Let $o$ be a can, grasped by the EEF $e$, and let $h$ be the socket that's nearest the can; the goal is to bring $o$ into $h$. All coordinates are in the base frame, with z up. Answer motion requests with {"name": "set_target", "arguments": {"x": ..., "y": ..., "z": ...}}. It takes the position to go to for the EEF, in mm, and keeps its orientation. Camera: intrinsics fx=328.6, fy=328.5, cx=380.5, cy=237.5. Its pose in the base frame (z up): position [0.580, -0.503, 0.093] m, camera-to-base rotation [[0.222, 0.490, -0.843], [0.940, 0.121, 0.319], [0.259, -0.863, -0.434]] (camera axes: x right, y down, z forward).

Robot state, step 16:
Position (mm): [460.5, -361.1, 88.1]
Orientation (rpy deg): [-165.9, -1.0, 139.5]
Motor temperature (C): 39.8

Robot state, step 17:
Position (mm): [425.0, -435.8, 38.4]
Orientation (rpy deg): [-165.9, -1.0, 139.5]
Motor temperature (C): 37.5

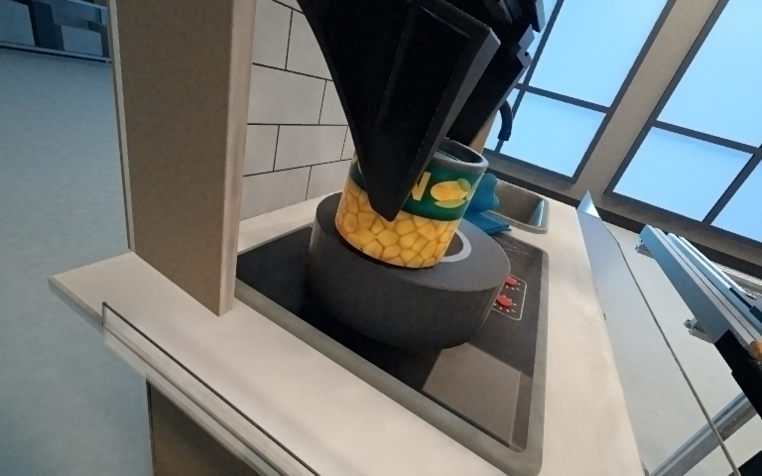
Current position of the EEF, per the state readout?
[425.0, -435.8, 38.4]

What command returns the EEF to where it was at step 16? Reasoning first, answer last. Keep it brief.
Now at [425.0, -435.8, 38.4]
Move by [35.5, 74.7, 49.7]
x: 425.0 + 35.5 = 460.5
y: -435.8 + 74.7 = -361.1
z: 38.4 + 49.7 = 88.1
Answer: {"name": "set_target", "arguments": {"x": 460.5, "y": -361.1, "z": 88.1}}
